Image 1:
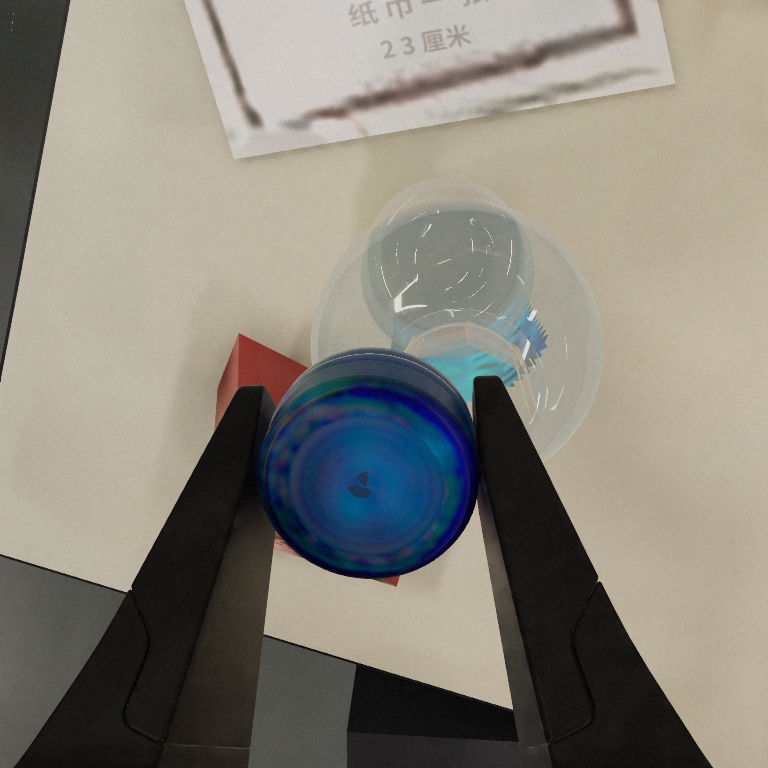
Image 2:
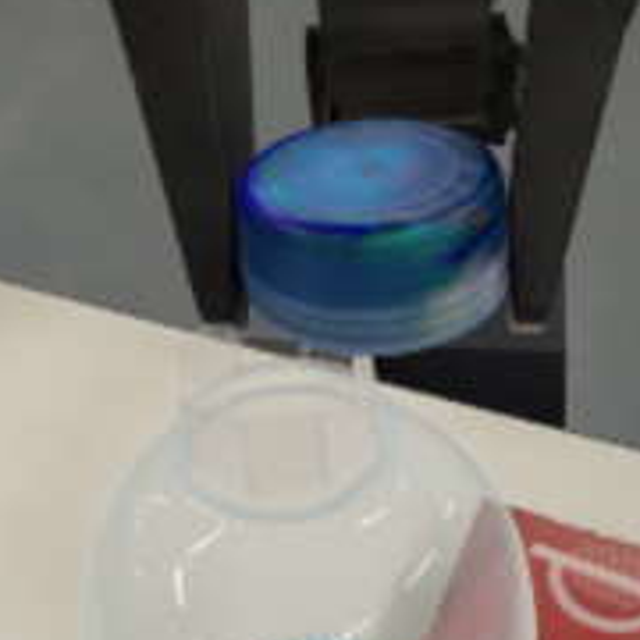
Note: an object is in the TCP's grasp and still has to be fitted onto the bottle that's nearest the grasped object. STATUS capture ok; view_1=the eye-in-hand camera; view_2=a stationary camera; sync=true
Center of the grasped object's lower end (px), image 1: (374, 442)
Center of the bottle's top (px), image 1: (462, 412)
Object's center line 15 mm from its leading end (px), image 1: (366, 485)
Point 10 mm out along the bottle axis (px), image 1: (464, 434)
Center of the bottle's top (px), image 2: (270, 357)
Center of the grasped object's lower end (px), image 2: (375, 279)
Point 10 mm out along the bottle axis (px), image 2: (262, 294)
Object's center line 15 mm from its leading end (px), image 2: (367, 172)
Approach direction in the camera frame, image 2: [0.11, 0.88, 0.46]
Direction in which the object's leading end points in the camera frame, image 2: [0.12, 0.89, 0.45]
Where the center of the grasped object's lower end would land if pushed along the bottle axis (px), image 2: (381, 359)
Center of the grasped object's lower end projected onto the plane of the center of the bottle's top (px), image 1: (379, 415)

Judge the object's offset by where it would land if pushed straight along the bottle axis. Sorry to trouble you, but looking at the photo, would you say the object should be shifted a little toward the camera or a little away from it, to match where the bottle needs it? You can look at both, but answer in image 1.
toward

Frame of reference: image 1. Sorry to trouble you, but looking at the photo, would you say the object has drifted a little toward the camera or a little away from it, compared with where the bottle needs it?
away

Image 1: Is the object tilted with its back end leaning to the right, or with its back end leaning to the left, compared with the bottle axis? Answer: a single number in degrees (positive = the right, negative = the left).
0

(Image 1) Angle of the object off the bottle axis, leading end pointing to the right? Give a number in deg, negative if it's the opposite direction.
0
